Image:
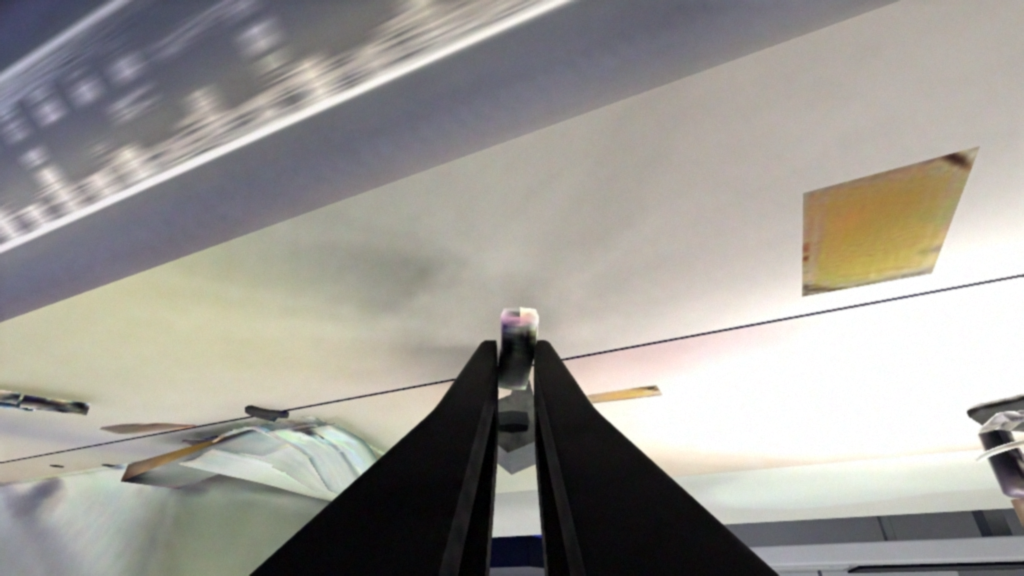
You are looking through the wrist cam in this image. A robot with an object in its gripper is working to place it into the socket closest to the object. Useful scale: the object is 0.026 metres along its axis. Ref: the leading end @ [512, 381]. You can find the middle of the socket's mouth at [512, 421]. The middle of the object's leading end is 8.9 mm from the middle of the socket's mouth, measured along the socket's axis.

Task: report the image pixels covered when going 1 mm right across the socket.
4.1

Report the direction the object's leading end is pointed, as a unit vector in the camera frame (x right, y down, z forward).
[-0.06, 0.63, 0.77]

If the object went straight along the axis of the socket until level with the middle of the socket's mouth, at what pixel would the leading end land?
[513, 394]

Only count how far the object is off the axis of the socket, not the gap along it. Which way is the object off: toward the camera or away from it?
Away from the camera, 6.9 mm.

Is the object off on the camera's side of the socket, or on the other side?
the other side

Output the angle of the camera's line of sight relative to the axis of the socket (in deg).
17°

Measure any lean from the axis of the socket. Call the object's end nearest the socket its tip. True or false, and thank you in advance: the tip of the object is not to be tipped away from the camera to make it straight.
False

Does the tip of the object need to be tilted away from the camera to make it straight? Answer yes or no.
yes

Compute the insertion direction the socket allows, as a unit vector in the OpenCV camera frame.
[0.03, 0.51, 0.86]

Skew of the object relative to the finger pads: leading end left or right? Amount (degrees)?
left, 4°

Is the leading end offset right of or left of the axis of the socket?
right

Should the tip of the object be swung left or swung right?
It should be swung right.

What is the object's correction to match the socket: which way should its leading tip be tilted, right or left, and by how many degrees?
Right, 6 degrees
